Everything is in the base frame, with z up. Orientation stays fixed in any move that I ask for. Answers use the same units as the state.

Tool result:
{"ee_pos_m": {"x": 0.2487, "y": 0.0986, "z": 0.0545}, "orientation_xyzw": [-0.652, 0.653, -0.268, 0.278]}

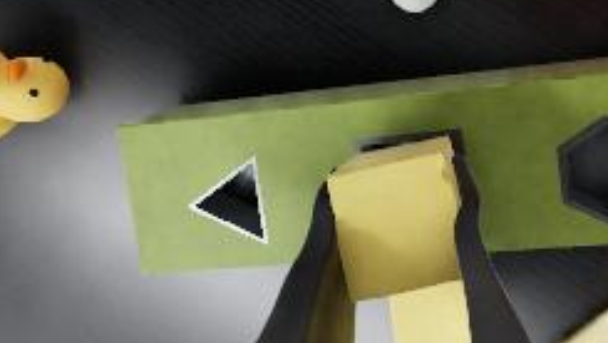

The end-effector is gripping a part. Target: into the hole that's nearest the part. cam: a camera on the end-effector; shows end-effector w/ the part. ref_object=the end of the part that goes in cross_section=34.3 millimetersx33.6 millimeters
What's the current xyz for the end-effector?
{"x": 0.2487, "y": 0.0986, "z": 0.0545}

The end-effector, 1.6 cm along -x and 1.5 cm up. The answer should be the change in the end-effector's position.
{"x": -0.0160, "y": 0.0000, "z": 0.0150}
